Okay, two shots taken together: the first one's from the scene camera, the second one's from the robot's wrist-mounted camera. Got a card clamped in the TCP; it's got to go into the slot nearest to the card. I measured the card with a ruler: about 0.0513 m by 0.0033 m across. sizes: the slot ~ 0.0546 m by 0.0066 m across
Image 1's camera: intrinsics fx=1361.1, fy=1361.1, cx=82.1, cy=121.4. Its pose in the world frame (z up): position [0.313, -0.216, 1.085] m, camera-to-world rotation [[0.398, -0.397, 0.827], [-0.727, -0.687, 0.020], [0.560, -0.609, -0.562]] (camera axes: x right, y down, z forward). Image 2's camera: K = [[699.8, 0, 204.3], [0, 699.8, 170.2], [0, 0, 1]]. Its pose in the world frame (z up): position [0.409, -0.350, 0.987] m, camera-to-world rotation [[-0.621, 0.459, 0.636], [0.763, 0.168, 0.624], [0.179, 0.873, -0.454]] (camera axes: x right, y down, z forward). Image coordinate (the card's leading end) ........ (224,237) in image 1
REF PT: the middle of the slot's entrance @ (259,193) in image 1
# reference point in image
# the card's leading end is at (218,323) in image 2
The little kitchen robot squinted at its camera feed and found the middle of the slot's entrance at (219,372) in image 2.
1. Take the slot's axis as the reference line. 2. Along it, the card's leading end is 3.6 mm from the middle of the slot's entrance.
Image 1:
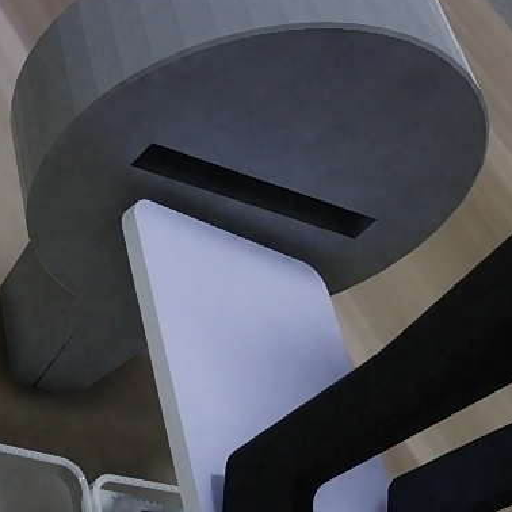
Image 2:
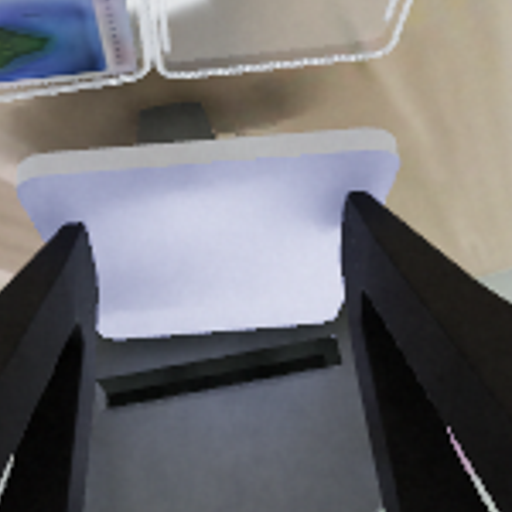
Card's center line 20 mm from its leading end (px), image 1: (250,332)
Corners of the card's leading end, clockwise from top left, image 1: (123,205), (136,195), (315,267), (303,275)
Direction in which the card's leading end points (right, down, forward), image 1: [-0.16, -0.77, 0.62]
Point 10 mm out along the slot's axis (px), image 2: (220,362)
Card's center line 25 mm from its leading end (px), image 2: (215,285)
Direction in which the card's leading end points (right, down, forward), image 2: [0.04, 0.48, 0.87]
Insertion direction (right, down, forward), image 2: [0.01, 0.46, 0.89]
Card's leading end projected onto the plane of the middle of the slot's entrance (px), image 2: (218,327)
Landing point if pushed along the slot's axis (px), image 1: (220,222)
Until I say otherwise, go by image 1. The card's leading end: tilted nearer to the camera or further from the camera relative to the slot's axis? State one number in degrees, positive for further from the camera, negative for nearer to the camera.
-2
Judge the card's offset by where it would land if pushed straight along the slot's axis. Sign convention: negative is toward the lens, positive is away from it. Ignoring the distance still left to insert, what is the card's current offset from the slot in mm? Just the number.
5.2
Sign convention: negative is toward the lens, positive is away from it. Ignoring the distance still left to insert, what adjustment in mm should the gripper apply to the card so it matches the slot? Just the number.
-5.2
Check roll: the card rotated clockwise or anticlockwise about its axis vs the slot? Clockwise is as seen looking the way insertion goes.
Clockwise
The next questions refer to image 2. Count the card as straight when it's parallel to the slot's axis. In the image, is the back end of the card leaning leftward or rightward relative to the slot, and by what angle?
Leftward, 2°
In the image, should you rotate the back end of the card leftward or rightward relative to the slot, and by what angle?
Rightward, 2°
